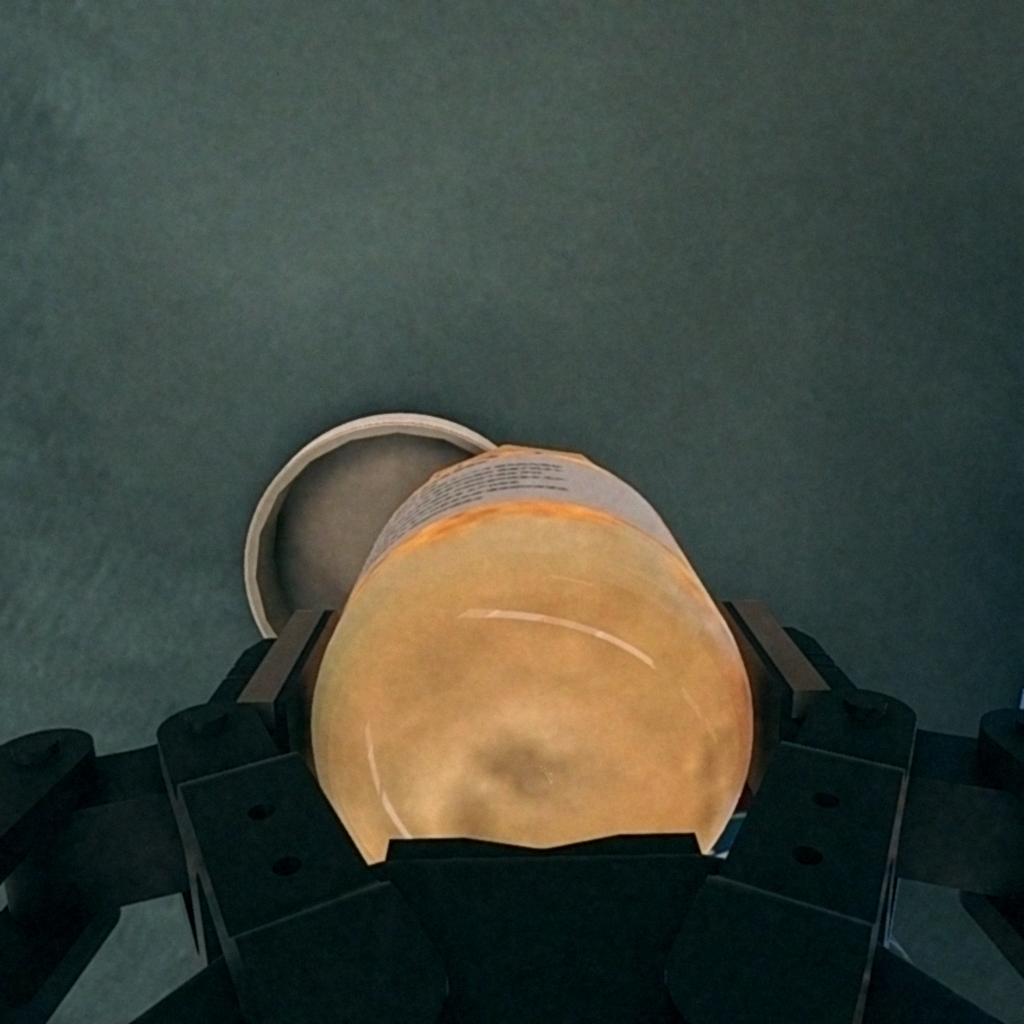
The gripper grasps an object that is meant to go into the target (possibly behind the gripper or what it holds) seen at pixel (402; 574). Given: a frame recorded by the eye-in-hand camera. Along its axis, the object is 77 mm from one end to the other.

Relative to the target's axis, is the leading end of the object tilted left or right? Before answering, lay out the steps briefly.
Leading end at (523, 582)
50 mm back along its center line: (529, 688)
If it were straight, that would be at (549, 681)
The difference has a component of 20.5 px left
At about 5.96 px/mm, that's 20.5 / 5.96 = 3.4 mm
Its tail end leans asin(3.4 / 50) = 4° that way, so its leading end points right
So: Right
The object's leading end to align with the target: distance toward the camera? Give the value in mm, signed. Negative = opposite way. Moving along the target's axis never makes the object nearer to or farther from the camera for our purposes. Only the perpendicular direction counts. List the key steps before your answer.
Leading end at (523, 582), target at (402, 574)
Gap along the axis ≈ 4.1 mm
Pushed straight in, it lands at (522, 576)
Its miss has a component of 9.1 px away from the camera
Scale that way ≈ 4.18 px/mm
Offset = 9.1 / 4.18 = 2.2 mm
So: 2.2
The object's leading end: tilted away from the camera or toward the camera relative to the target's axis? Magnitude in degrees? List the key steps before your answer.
If it were straight, the object would be seen about 20° from end-on
It's seen about 21° from end-on
Its tail end leans 21 - 20 = 1° away from the camera, so its leading end points toward the camera
So: 1 degree toward
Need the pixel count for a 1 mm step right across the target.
4.5
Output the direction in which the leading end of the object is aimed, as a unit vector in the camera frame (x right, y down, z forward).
[-0.01, -0.27, 0.96]
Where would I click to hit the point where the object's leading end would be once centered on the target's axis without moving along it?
(401, 580)
